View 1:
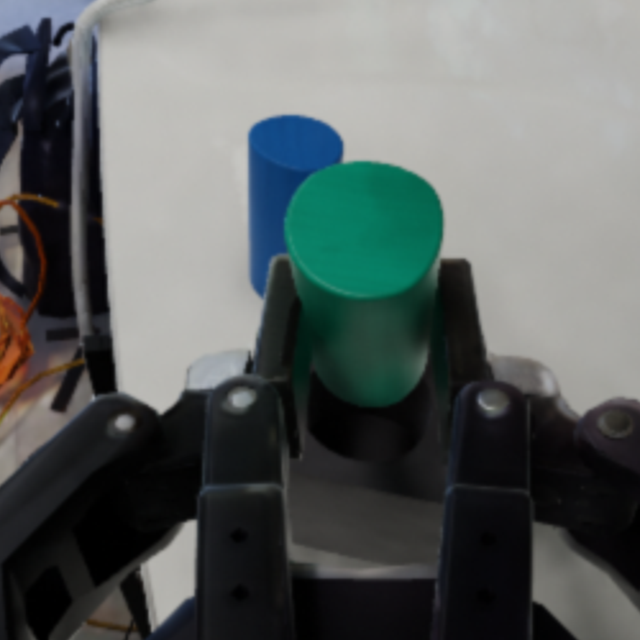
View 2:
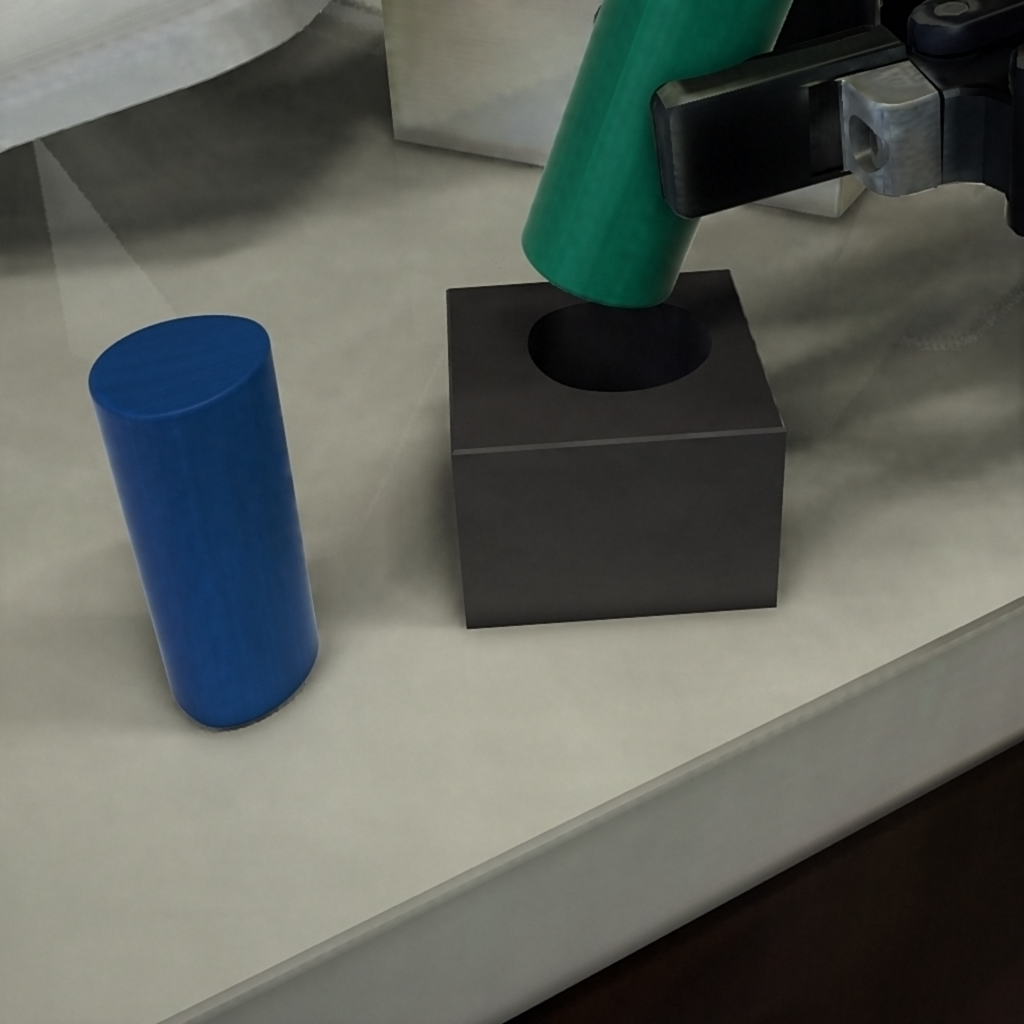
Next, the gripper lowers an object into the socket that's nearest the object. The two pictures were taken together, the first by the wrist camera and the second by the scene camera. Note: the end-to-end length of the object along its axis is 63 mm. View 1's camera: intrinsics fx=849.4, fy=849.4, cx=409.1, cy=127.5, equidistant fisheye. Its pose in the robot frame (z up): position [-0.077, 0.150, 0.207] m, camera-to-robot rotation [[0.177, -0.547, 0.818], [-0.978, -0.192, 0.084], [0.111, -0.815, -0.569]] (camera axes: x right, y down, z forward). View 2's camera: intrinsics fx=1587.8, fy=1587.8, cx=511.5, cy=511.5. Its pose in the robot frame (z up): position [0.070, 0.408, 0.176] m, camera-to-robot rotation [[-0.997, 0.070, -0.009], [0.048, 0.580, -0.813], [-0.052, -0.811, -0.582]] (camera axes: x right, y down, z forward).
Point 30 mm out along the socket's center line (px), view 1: (377, 325)
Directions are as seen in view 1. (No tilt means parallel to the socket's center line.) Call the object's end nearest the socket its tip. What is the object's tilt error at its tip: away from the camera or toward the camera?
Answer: The tip is off by 20.1° away from the camera.
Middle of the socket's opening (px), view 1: (367, 405)
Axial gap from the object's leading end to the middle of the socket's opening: 15.8 mm
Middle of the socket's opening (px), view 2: (617, 342)
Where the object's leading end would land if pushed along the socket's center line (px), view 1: (365, 391)
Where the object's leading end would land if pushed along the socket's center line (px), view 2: (596, 347)
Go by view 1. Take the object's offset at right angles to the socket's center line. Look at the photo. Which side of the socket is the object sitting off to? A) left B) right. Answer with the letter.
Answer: A
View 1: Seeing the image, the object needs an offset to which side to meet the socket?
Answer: The right
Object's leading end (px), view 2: (594, 266)
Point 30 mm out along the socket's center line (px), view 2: (615, 183)
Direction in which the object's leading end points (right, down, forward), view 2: [-0.30, 0.77, 0.56]
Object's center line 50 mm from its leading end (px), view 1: (366, 257)
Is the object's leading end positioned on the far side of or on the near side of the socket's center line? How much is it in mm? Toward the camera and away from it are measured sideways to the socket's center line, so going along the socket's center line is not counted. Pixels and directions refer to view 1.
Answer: Far side, 4.0 mm
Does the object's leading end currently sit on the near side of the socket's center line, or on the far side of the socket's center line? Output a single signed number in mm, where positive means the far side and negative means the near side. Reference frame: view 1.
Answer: 4.0
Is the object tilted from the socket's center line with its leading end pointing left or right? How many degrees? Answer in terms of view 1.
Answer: Right, 3.3 degrees
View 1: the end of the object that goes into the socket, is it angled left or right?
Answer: right
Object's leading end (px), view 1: (370, 351)
